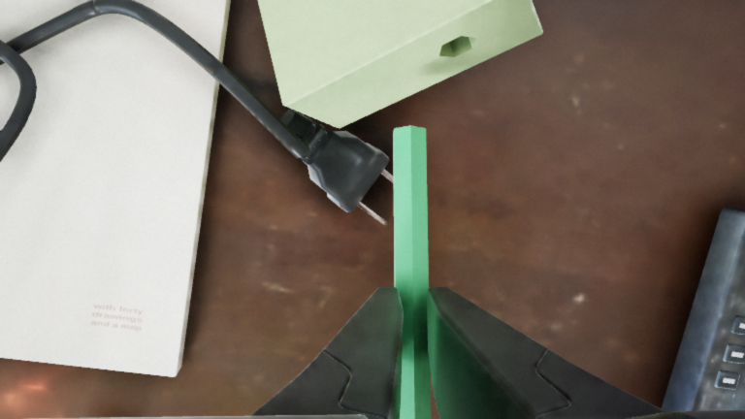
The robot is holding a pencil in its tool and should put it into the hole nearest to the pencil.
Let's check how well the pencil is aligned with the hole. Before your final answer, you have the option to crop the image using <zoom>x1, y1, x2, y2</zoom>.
<zoom>230, 0, 580, 350</zoom>
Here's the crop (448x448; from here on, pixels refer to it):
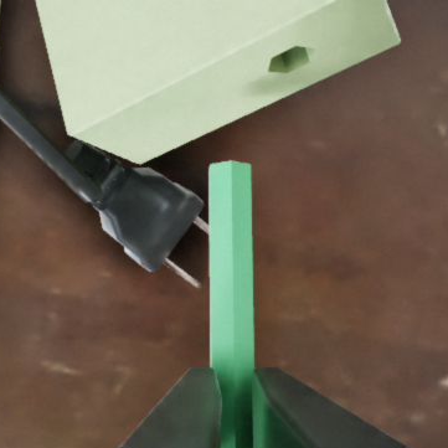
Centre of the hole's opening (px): [291, 60]
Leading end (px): [229, 166]
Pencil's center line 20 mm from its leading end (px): [230, 283]
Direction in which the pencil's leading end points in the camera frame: [0.00, -0.99, 0.13]
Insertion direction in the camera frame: [-0.25, -0.94, 0.21]
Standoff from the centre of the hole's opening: 13.7 mm
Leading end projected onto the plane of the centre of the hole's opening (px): [208, 95]
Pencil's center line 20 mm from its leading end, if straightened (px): [261, 277]
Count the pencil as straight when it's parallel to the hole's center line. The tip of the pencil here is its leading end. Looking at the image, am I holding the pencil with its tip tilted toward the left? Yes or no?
No
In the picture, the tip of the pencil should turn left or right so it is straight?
left
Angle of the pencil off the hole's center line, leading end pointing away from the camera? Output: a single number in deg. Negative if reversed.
-1
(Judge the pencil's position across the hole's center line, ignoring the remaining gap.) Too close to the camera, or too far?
Too far.
